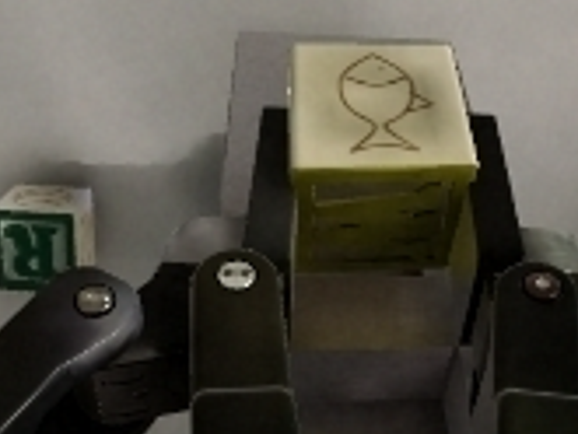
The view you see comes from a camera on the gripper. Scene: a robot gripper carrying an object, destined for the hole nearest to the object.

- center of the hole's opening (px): (361, 220)
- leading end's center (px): (365, 208)
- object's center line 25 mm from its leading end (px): (377, 119)
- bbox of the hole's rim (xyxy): [285, 166, 446, 278]
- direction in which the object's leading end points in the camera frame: [-0.08, 0.78, 0.62]
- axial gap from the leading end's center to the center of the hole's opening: 11.8 mm
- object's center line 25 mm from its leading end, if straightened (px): (380, 106)
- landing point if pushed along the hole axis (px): (359, 250)
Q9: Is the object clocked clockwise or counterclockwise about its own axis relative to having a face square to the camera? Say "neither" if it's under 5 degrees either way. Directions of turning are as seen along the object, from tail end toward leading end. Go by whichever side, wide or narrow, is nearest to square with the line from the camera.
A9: counterclockwise
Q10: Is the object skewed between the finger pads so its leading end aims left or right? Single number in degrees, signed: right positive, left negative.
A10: -1
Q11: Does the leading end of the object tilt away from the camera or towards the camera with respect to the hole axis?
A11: away
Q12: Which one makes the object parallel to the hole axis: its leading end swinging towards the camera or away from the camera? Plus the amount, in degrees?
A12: towards, 8 degrees
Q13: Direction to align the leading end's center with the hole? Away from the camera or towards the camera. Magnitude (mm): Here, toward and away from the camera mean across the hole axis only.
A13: away, 8.8 mm
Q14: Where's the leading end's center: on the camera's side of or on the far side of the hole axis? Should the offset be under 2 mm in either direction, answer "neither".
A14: camera's side
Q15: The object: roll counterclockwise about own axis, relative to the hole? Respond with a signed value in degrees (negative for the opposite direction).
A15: 1
